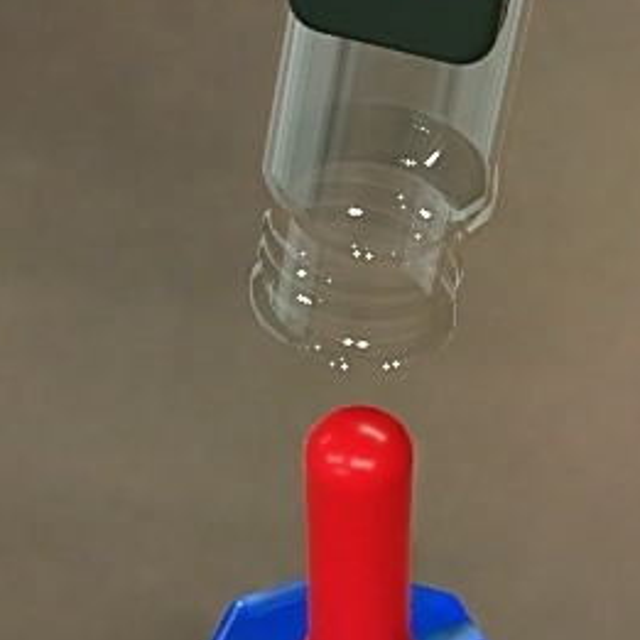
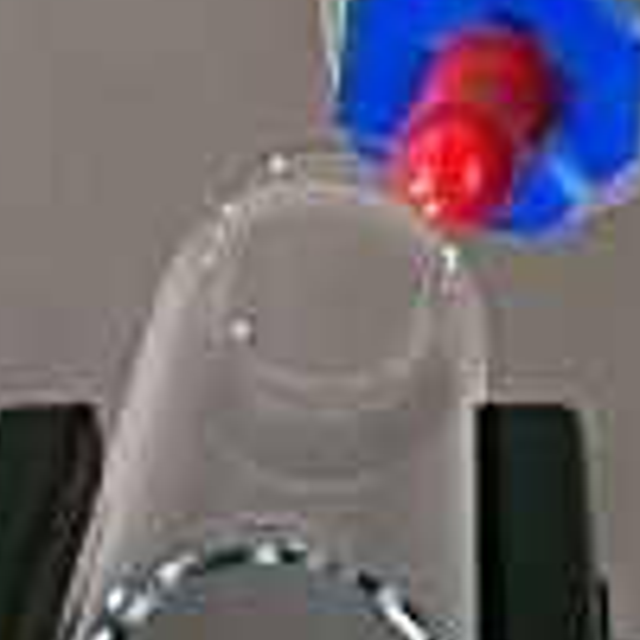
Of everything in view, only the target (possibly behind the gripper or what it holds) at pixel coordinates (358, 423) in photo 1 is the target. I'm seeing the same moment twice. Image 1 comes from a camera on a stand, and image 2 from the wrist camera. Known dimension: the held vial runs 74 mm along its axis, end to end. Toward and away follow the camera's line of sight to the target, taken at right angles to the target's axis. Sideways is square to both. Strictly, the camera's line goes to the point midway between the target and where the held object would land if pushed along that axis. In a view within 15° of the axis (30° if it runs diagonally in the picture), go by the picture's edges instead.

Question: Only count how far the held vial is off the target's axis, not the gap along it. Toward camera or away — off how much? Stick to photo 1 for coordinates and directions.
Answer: 7.4 mm toward the camera.

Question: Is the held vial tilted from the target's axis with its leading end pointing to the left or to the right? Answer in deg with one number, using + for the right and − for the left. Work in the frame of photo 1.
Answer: -9

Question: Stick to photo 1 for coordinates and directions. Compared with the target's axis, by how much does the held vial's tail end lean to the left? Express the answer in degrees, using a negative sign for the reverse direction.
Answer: -9

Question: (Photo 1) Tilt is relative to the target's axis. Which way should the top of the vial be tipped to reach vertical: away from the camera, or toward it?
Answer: toward

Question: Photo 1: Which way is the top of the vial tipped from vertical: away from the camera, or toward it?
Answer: away
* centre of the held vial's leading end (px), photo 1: (351, 311)
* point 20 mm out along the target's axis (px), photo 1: (357, 296)
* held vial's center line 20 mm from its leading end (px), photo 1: (379, 167)
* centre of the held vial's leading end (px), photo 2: (328, 251)
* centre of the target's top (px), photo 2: (446, 176)
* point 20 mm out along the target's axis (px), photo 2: (418, 227)
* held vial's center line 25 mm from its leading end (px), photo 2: (313, 374)
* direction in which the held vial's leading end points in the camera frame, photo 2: [0.01, -0.22, 0.98]
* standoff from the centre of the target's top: 0.0246 m
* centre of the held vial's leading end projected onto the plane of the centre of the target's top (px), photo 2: (372, 186)
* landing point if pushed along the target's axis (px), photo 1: (351, 469)
